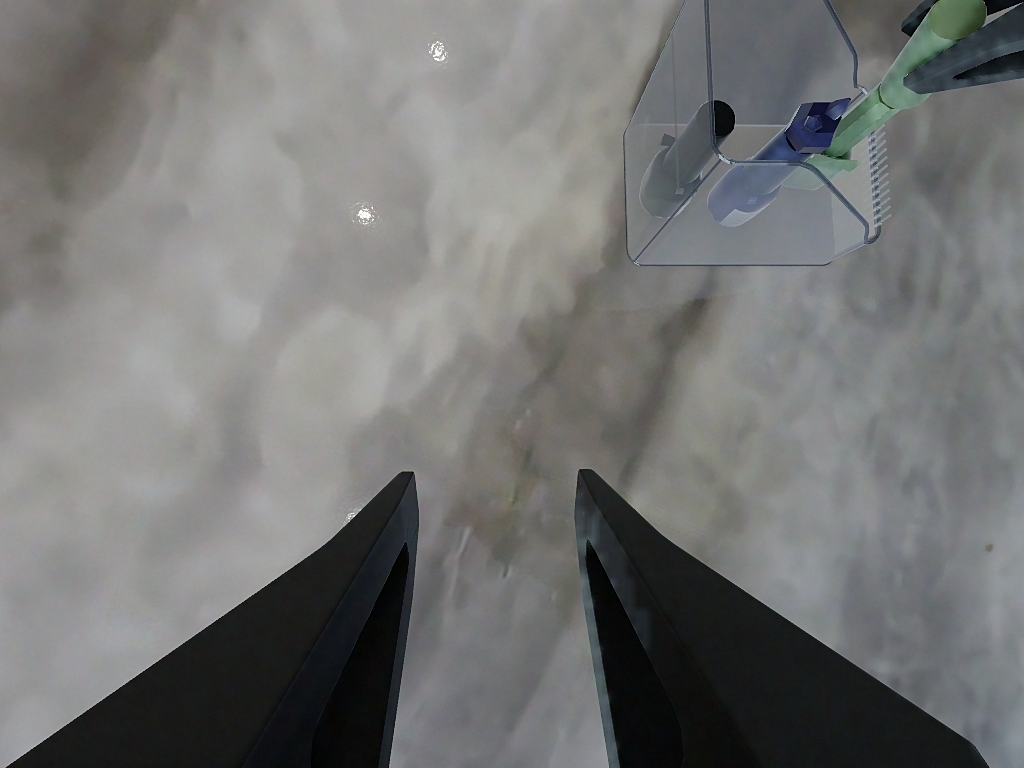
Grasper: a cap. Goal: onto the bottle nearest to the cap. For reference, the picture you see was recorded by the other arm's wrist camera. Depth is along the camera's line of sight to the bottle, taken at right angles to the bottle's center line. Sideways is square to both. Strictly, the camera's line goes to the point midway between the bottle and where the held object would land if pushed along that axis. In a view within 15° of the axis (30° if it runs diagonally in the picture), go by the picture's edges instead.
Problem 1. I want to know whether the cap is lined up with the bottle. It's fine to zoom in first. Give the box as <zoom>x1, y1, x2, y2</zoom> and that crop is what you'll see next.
<zoom>814, 0, 1024, 210</zoom>
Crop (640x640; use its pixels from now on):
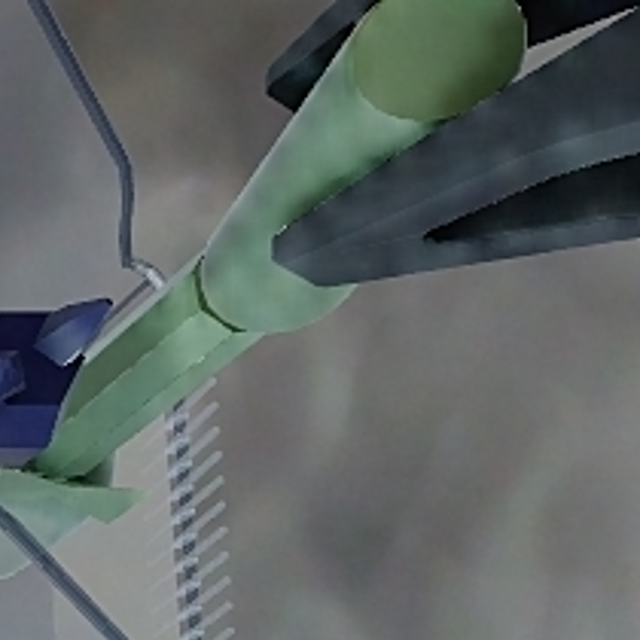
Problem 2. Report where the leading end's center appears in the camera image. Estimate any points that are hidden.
[280, 263]
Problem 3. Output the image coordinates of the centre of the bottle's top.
[243, 283]
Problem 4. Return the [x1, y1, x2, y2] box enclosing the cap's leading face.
[199, 193, 363, 334]
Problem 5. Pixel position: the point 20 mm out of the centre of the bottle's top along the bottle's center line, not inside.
[351, 193]
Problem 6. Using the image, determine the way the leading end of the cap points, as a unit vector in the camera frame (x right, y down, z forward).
[0.31, 0.01, 0.95]
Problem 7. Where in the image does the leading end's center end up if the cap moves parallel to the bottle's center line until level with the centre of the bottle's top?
[244, 293]
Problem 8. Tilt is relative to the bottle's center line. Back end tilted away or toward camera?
toward
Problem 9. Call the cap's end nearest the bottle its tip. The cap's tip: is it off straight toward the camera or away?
Away, by 18°.
